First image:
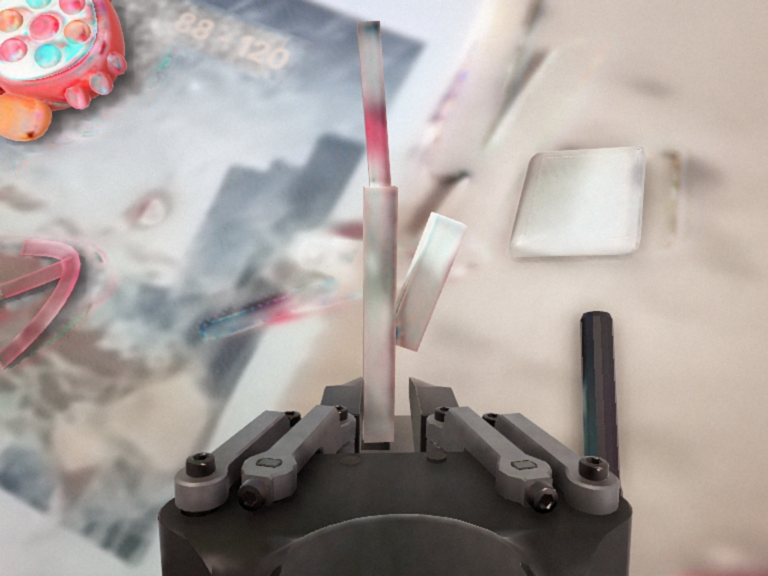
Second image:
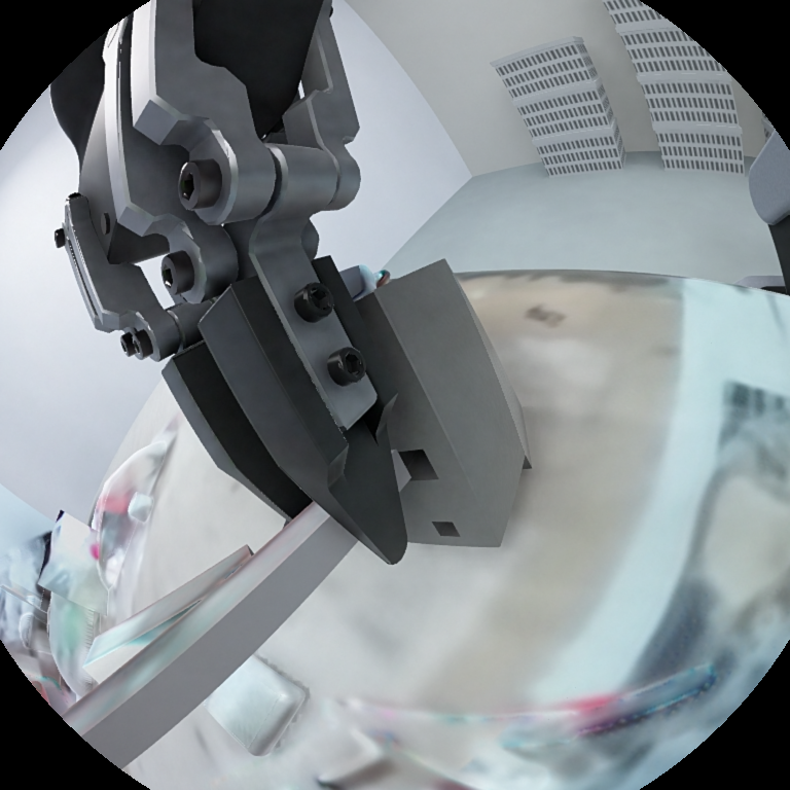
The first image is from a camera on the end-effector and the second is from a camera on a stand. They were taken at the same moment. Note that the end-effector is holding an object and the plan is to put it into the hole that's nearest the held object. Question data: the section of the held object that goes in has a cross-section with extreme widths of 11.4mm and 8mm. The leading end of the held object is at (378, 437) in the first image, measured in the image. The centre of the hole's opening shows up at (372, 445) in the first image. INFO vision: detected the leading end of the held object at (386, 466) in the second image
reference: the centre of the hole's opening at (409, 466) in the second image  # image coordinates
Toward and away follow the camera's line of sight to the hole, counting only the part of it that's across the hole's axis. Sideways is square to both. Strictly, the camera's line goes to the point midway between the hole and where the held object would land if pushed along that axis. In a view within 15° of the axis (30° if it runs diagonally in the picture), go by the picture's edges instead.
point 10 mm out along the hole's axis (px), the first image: (372, 419)
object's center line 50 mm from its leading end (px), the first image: (376, 308)
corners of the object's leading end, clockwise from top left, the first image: (362, 432), (391, 431), (394, 441), (364, 443)
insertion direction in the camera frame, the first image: [-0.01, 0.99, 0.12]
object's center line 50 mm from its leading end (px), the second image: (230, 625)
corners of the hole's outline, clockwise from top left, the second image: (380, 453), (423, 448), (439, 479), (397, 481)
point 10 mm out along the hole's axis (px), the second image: (391, 494)
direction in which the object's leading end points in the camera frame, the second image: [0.48, -0.39, 0.79]
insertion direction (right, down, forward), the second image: [0.45, -0.50, 0.74]
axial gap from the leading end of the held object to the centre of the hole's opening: 5 mm
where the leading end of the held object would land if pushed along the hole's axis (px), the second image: (395, 453)
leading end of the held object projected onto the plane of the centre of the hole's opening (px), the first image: (377, 449)

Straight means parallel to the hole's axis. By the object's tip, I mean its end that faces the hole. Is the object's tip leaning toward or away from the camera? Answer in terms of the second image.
It's leaning away from the camera.

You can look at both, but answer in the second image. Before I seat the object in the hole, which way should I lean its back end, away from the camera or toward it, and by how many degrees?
Away from the camera, by 6 degrees.

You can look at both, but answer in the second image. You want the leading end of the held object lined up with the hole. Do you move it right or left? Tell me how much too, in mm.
right, 5 mm

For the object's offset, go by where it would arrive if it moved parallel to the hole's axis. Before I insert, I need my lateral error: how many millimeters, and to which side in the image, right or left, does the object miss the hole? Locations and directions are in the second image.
5 mm, left

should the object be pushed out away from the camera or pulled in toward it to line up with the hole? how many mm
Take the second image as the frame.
pushed out away from the camera, 1 mm

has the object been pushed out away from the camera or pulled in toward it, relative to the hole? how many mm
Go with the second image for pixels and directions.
pulled in toward the camera, 1 mm

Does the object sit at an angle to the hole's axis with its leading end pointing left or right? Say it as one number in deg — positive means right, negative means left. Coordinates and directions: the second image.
5

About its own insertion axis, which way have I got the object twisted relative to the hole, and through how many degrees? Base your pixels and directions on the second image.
Counterclockwise, through 4 degrees.

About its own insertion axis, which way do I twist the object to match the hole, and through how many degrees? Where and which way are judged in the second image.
Clockwise, through 4 degrees.

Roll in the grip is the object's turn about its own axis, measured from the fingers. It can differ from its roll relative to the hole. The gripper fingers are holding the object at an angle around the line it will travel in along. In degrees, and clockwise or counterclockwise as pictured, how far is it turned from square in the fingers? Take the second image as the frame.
5 degrees, counterclockwise

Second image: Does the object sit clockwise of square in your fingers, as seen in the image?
No

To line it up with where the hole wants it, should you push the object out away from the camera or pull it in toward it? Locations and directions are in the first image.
Push out
